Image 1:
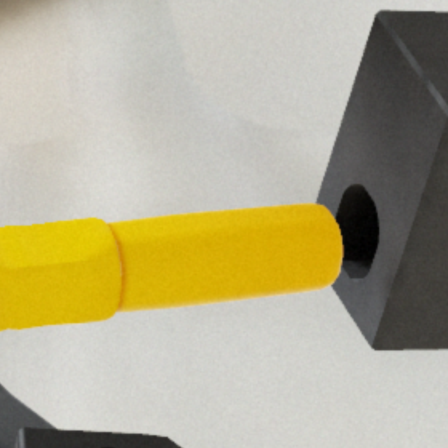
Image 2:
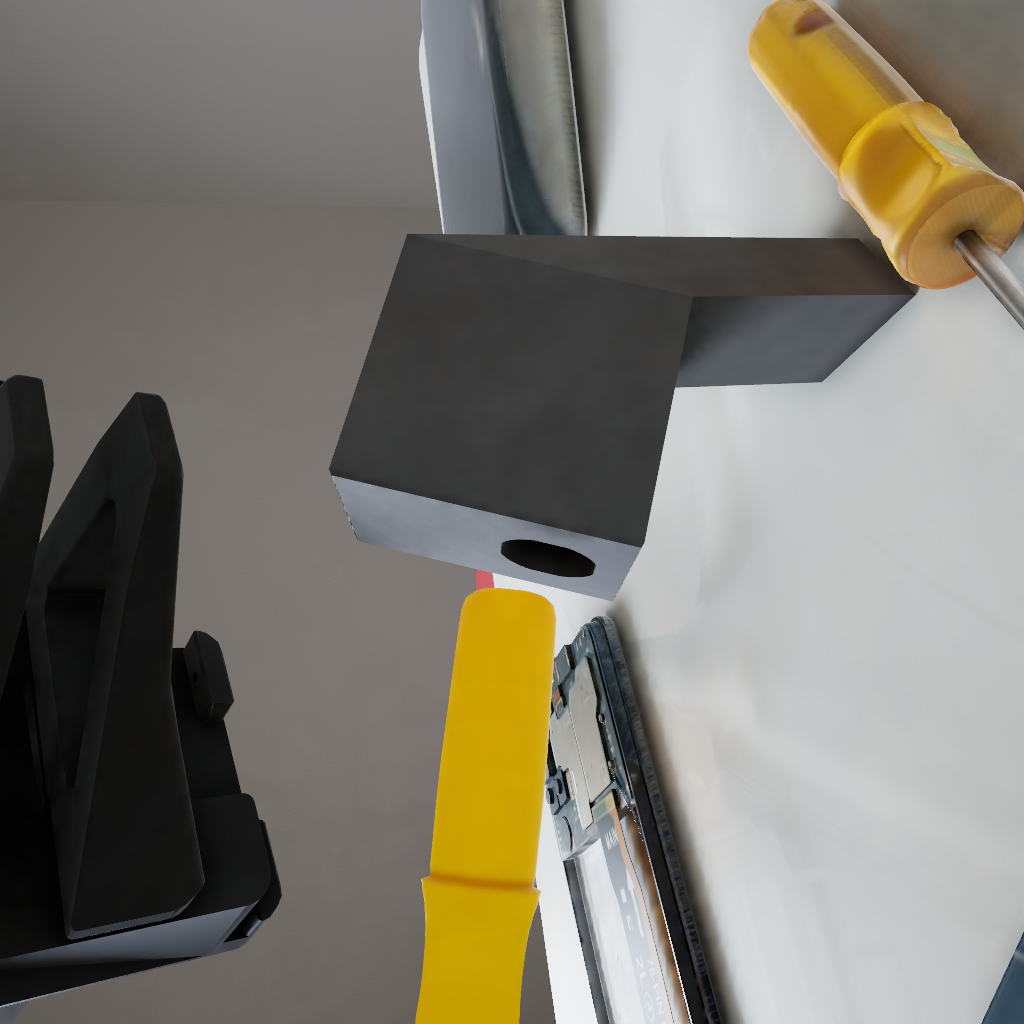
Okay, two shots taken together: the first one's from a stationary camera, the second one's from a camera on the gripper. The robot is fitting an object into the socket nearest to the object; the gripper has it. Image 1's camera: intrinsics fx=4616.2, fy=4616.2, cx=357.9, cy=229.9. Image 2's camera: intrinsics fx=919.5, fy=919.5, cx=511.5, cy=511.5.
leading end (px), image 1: (332, 244)
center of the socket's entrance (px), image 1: (356, 232)
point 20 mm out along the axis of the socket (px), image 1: (218, 231)
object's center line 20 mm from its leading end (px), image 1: (185, 260)
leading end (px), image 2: (510, 595)
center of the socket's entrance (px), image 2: (547, 559)
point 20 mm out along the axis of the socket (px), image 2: (510, 717)
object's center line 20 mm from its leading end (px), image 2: (492, 775)
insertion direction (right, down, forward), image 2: [0.23, -0.91, 0.34]
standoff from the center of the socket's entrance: 7.6 mm
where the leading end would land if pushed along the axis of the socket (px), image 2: (525, 534)
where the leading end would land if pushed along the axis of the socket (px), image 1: (384, 244)
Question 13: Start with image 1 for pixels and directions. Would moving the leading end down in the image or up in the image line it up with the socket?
up
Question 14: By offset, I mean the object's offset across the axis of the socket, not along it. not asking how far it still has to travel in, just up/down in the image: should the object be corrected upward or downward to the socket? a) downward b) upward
b
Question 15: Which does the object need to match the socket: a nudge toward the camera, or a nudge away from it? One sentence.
It needs a nudge away from the camera.
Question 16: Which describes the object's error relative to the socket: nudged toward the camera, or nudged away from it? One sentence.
It's nudged toward the camera.
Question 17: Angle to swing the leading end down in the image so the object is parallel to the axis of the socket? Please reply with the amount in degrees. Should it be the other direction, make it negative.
+6
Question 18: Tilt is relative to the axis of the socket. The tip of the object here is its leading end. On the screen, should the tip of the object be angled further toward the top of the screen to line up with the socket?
No
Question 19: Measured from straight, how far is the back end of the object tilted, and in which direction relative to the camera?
6°, away from the camera
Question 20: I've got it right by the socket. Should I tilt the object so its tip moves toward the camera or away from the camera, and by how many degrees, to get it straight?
Tip away from the camera, 6°
